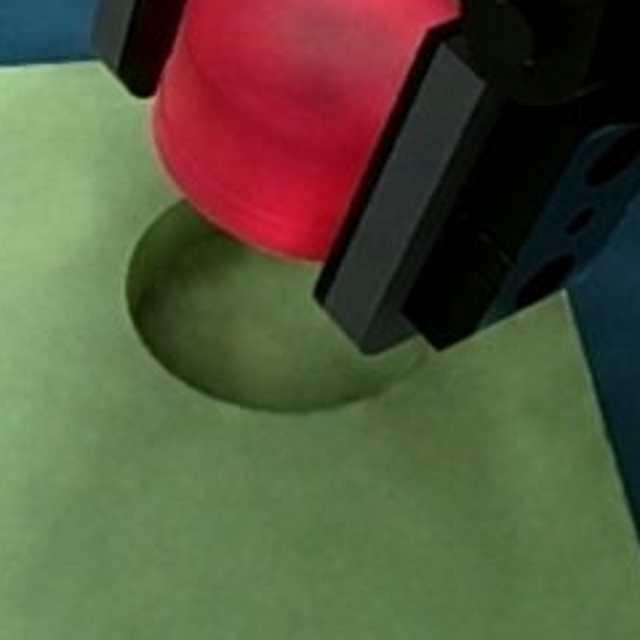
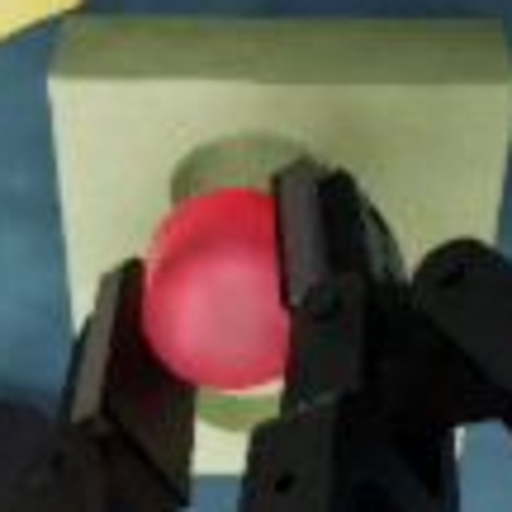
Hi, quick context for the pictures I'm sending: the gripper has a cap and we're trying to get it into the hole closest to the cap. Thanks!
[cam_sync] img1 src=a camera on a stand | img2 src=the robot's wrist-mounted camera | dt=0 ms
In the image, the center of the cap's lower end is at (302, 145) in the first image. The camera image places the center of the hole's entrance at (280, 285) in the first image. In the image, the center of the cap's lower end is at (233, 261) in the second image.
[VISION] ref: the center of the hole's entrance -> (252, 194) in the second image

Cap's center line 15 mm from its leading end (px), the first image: (343, 35)
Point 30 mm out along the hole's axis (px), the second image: (250, 331)
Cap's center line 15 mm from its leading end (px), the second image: (233, 319)
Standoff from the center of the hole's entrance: 18 mm
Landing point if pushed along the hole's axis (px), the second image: (236, 185)
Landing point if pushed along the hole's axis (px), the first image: (300, 261)

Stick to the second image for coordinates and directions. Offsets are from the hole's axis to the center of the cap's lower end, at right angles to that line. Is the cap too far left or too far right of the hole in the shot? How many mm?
Left, 3 mm

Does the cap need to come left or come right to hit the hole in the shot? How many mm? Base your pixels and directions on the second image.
Right, 3 mm

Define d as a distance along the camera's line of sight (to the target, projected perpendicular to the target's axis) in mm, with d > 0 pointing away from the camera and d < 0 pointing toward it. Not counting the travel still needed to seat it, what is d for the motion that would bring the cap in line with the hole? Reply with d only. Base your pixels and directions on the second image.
2

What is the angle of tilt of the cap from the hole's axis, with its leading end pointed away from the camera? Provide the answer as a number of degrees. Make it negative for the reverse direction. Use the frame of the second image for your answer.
14

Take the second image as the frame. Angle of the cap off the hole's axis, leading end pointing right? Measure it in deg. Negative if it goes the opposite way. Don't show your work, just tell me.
-1

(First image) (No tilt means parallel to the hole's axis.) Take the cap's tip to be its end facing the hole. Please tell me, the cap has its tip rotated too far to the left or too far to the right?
Too far to the left.

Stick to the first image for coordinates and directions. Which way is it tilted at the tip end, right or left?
left

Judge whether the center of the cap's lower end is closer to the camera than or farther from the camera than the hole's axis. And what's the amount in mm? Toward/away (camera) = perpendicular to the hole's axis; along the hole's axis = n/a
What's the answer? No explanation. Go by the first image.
Farther, 3 mm
